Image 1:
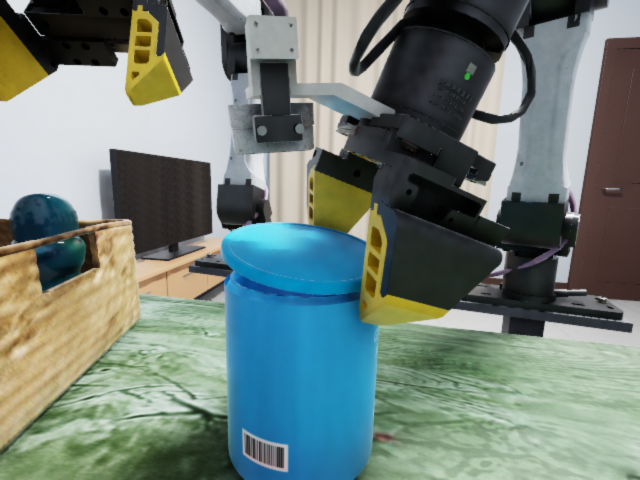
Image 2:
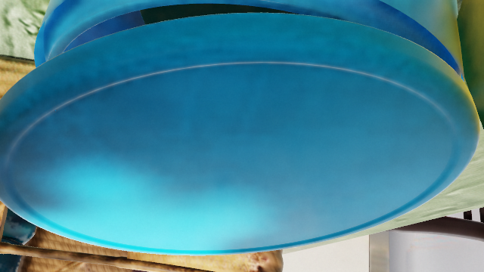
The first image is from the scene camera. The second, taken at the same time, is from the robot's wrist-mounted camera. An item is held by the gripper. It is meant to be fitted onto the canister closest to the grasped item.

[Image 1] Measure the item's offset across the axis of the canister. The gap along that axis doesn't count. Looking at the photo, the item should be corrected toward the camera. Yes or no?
Yes
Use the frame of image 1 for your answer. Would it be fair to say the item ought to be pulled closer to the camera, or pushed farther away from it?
pulled
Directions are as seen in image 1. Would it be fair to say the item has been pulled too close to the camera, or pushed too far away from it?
pushed
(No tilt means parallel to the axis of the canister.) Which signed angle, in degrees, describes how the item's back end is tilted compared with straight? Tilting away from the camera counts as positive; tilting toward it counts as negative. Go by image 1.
-10°
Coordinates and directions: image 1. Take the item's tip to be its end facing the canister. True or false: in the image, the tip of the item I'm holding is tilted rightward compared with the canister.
False
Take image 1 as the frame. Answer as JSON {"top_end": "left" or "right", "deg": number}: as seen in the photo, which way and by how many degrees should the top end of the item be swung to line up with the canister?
{"top_end": "left", "deg": 7}
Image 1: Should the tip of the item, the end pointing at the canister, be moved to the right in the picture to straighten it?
Yes
